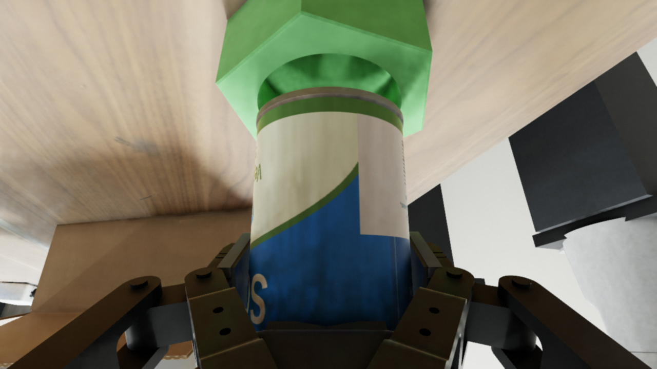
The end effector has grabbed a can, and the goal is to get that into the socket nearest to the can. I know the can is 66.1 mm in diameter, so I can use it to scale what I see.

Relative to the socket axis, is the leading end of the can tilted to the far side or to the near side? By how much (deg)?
11 deg to the near side
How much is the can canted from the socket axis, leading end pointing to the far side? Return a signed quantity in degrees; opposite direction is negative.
-11
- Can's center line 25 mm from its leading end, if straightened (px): [330, 173]
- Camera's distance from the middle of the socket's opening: 15.7 cm
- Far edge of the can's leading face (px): [329, 150]
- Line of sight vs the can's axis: 65 deg
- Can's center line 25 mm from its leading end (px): [329, 177]
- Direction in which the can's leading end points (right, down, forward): [0.00, -0.97, 0.25]
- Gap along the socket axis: 9.0 mm
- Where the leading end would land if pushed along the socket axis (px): [329, 109]
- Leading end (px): [329, 125]
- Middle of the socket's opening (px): [329, 109]
